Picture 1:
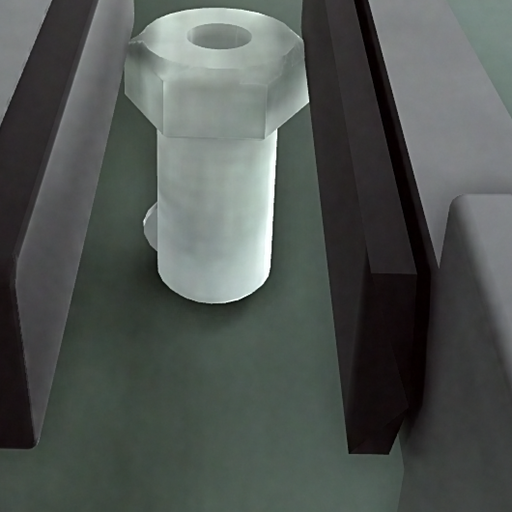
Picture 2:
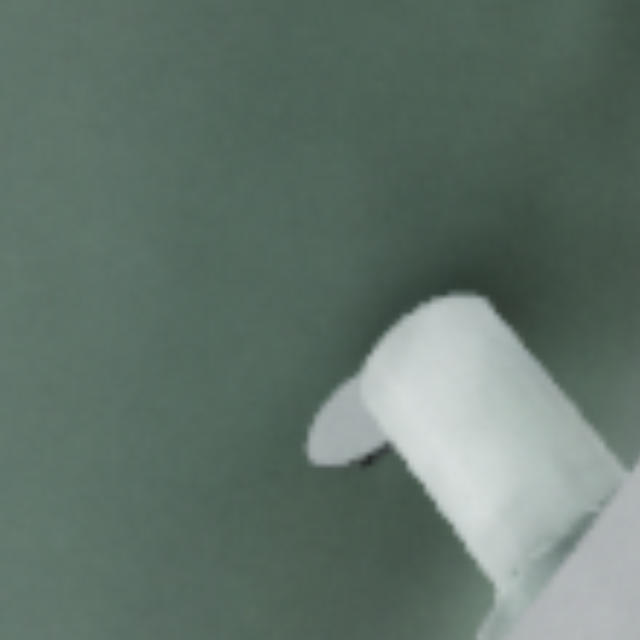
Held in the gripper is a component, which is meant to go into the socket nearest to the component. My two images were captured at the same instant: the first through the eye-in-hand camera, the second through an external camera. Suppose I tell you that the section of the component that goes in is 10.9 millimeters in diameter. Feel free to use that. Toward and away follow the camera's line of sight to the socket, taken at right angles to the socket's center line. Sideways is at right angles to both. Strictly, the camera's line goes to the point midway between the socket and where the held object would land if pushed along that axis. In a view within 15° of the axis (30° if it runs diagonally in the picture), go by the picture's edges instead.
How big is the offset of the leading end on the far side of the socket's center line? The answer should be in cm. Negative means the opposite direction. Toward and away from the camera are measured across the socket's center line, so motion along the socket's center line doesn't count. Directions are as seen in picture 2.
-0.55

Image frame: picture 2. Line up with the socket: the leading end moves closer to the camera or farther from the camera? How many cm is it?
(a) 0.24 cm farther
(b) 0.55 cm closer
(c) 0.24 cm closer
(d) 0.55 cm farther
d

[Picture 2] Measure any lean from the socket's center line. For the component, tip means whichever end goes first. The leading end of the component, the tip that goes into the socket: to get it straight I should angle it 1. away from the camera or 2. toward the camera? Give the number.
1

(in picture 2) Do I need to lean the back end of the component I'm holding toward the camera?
Yes.

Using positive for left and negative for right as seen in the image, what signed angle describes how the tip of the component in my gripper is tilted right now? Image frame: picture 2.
-4.1°

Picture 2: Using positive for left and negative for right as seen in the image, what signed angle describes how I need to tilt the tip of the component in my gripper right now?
4.1°

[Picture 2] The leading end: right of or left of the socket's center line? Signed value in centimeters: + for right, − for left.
0.60

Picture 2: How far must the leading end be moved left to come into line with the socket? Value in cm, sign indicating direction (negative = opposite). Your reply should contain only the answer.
0.60
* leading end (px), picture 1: [213, 270]
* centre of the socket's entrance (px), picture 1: [196, 227]
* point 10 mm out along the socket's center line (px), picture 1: [205, 153]
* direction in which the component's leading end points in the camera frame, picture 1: [-0.03, 0.92, 0.38]
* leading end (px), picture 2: [421, 346]
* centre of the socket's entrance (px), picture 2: [371, 416]
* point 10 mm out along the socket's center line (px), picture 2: [448, 507]
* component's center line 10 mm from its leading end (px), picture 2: [503, 453]
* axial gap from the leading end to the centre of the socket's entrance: 0.20 cm
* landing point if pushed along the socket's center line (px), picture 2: [405, 329]
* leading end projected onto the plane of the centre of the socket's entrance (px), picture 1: [211, 284]
